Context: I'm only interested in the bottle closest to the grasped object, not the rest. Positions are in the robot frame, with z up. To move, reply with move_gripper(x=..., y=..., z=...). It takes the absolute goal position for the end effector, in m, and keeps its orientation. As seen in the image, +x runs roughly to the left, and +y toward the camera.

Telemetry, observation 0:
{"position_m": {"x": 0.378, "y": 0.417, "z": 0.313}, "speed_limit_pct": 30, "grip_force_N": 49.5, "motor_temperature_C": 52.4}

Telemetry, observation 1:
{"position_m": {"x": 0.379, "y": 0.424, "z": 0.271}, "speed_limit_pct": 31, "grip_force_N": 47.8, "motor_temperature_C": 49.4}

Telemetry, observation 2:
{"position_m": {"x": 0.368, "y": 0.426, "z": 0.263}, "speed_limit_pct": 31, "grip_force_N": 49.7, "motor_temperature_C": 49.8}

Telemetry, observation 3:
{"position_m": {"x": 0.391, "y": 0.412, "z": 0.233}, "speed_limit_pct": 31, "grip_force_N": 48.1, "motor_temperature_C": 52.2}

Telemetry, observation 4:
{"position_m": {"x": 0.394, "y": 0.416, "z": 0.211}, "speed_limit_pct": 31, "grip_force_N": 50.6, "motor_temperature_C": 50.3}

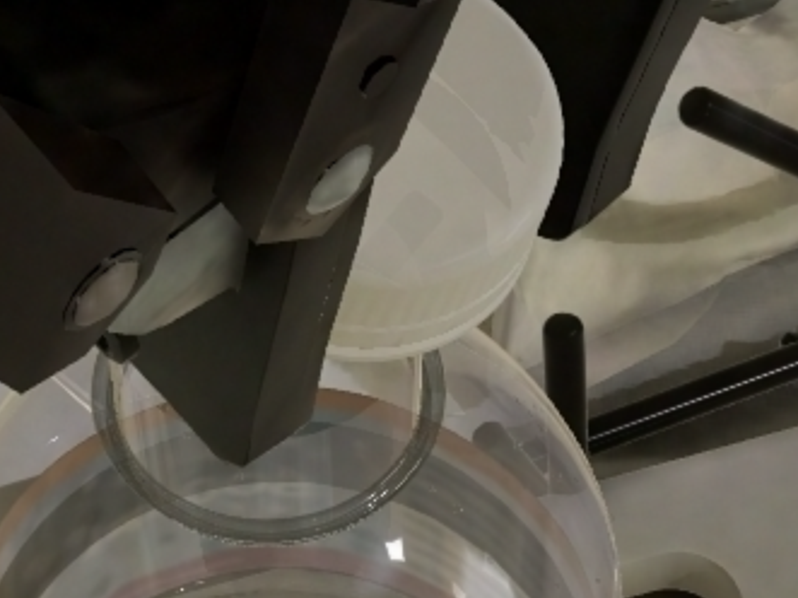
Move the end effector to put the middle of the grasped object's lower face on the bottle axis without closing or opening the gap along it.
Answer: move_gripper(x=0.400, y=0.422, z=0.211)

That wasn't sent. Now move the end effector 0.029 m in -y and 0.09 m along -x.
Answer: move_gripper(x=0.304, y=0.387, z=0.211)
